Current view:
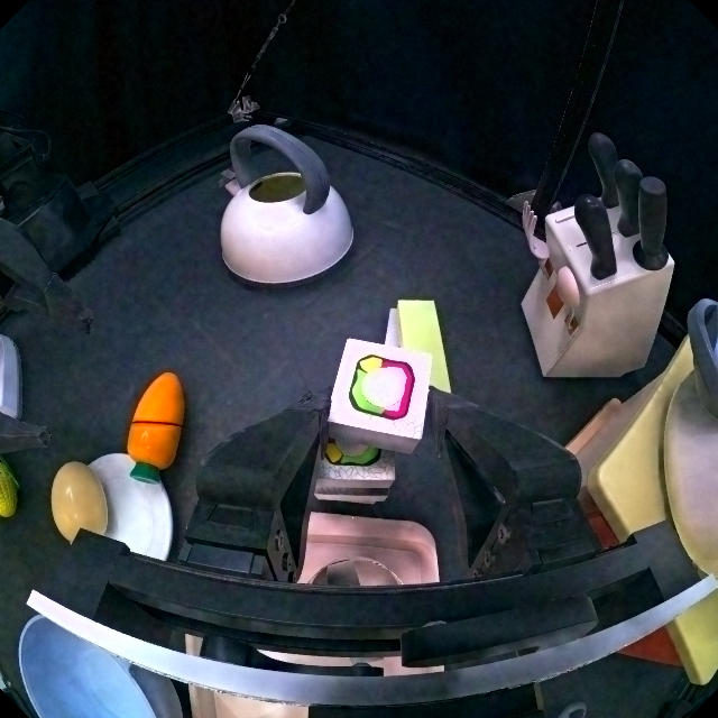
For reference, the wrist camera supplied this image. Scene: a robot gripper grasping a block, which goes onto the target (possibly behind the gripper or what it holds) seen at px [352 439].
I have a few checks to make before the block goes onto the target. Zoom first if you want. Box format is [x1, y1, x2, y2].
[250, 350, 460, 560]
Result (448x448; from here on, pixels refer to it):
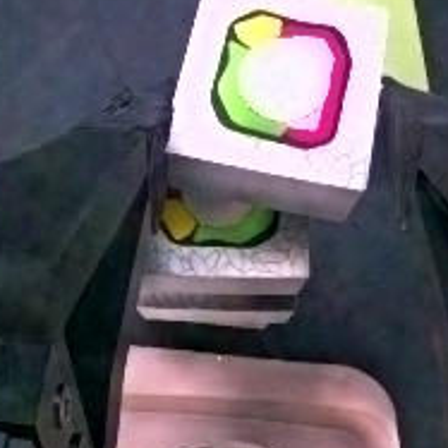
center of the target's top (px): [219, 191]
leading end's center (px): [273, 122]
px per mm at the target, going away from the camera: 4.5
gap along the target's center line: 4 mm
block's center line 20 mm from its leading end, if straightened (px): [280, 82]
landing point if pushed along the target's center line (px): [271, 129]
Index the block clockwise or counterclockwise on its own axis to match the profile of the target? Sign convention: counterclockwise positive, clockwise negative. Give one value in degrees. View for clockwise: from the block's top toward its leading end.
11
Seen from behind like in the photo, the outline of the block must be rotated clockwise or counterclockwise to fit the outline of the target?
counterclockwise
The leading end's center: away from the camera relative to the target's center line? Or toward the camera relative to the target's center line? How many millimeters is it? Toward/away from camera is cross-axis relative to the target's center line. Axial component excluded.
away, 15 mm
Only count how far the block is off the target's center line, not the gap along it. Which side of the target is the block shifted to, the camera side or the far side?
The far side, 15 mm.
